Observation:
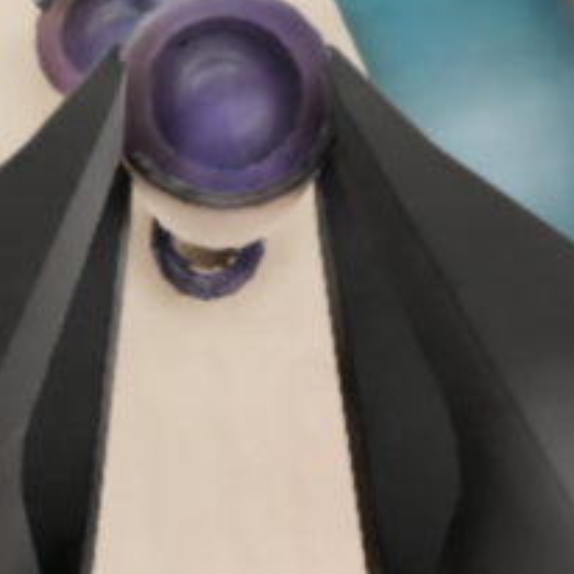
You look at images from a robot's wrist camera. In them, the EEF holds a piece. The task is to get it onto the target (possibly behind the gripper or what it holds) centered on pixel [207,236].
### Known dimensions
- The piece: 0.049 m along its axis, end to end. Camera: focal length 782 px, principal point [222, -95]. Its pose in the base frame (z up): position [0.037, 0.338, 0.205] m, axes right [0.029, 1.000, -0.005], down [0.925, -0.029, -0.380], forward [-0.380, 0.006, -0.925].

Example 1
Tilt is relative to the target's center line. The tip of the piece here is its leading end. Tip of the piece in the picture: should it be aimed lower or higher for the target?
higher
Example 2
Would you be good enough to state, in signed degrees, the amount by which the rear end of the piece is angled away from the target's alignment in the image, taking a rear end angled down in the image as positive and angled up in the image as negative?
-6°
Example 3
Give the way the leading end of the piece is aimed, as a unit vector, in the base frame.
[0.11, -0.02, -0.99]
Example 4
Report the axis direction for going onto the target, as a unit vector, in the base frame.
[0.00, 0.00, -1.00]
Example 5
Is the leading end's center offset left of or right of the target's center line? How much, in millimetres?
right, 3.0 mm
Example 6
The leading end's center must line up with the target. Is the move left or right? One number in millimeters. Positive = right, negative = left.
-3.0
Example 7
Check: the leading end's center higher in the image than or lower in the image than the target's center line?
higher
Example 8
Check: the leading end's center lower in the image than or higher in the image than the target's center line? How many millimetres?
higher, 13.4 mm
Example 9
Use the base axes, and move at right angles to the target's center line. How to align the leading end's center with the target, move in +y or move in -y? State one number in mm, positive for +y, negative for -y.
-3.4
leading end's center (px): [220, 156]
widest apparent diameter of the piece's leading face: 178 px
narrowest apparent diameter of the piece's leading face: 170 px
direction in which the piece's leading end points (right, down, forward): [-0.01, 0.48, 0.88]
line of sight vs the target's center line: 1°
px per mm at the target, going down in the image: 5.1
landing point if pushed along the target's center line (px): [221, 169]
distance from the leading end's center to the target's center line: 13.8 mm
